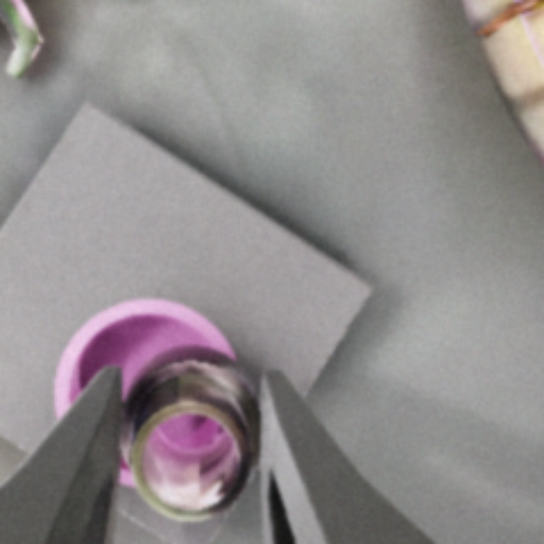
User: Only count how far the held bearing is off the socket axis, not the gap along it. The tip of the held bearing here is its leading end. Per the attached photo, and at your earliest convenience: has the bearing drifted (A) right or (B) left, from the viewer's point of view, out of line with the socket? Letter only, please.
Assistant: A
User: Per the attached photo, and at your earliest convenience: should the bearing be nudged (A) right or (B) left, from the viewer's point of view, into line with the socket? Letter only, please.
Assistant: B
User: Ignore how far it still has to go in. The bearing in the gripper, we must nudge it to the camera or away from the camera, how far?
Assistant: To the camera, 2 mm.
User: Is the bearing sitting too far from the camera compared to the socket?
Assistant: Yes
